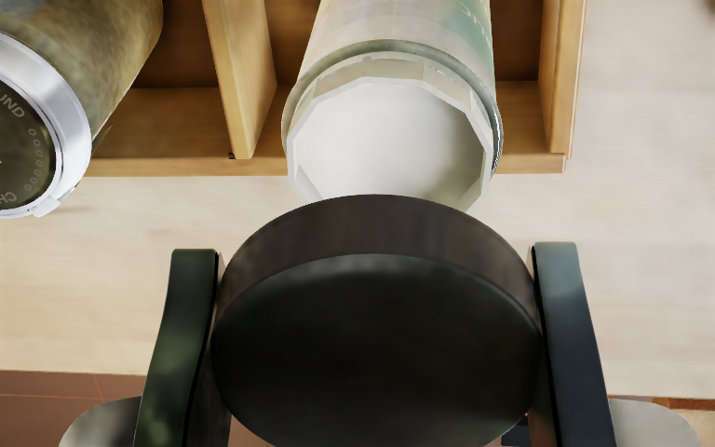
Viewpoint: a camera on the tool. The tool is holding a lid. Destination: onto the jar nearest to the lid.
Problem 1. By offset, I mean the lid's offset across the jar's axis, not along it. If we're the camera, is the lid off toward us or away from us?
toward us
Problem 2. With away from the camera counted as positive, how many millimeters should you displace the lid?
8 mm
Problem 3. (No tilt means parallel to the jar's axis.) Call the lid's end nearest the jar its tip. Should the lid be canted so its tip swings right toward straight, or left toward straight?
Right
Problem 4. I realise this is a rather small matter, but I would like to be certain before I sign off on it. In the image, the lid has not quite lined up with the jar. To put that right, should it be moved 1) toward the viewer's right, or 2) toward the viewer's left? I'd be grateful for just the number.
2
